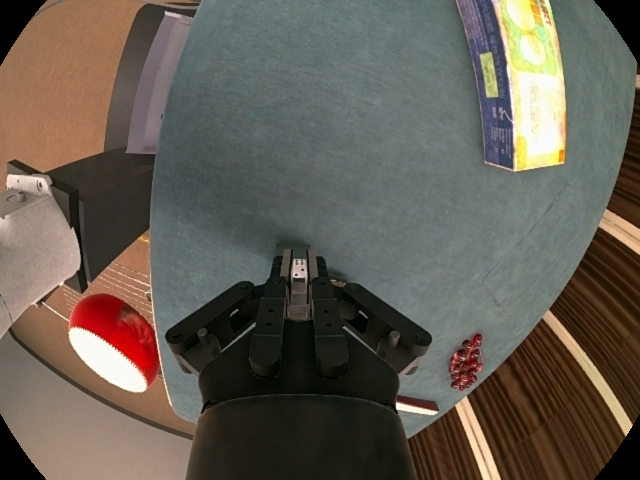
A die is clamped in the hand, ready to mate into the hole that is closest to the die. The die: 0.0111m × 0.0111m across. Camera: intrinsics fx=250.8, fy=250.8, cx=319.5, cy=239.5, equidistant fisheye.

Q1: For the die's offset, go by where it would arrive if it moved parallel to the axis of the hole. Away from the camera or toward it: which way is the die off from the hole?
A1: away
